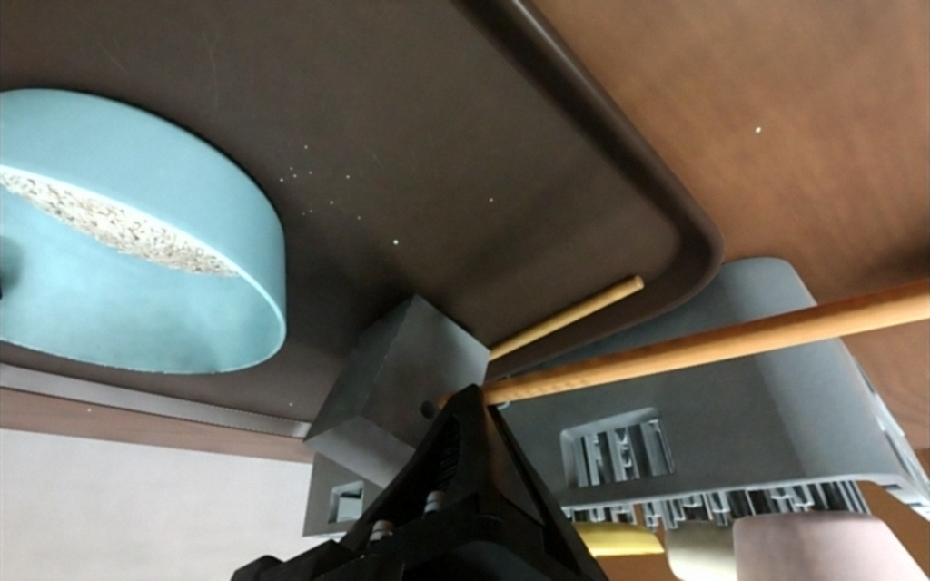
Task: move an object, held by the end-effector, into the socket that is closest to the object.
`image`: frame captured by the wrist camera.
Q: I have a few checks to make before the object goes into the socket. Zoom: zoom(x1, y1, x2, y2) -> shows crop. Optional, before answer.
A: zoom(380, 350, 480, 450)
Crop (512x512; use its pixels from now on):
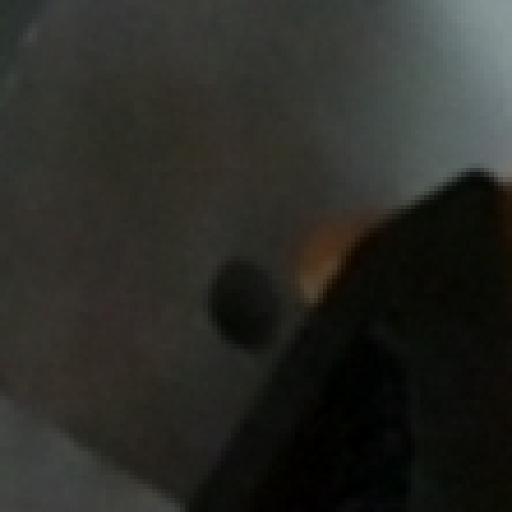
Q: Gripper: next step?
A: Swing the object's rear end 6° toward the top of the picture and 2° to the far side, pivoting on its leading end. Then push it straight in.
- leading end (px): (324, 273)
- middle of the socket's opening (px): (245, 304)
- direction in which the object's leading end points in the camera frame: [-0.66, 0.32, 0.68]
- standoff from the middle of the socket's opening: 12.0 mm
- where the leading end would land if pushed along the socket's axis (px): (244, 307)
